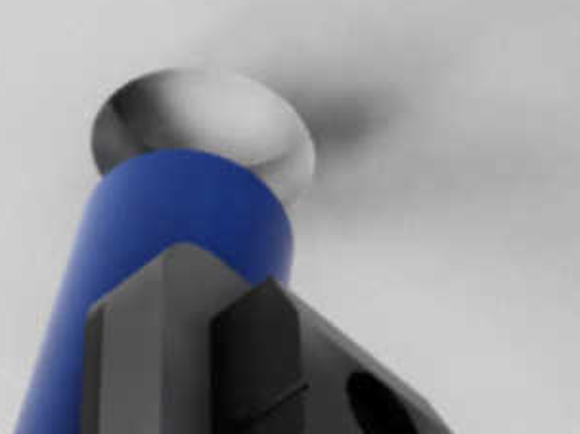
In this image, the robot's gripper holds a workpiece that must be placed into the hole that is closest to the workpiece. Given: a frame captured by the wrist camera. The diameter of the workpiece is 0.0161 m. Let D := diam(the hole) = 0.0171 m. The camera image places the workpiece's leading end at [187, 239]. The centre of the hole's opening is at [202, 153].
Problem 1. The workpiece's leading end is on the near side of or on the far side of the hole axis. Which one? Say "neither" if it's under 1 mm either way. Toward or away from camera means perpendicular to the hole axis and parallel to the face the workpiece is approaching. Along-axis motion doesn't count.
neither
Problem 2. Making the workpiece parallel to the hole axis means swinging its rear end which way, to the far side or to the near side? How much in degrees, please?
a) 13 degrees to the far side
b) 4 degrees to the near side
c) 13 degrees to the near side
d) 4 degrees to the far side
a
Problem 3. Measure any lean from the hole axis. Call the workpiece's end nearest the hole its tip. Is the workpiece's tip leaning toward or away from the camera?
It's leaning away from the camera.
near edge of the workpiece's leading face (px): [203, 147]
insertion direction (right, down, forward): [0.12, -0.74, 0.66]
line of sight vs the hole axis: 44 degrees
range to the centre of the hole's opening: 18.2 cm
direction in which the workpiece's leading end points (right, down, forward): [0.13, -0.56, 0.82]
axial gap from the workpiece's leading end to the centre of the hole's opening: 10 mm
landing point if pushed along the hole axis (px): [202, 149]
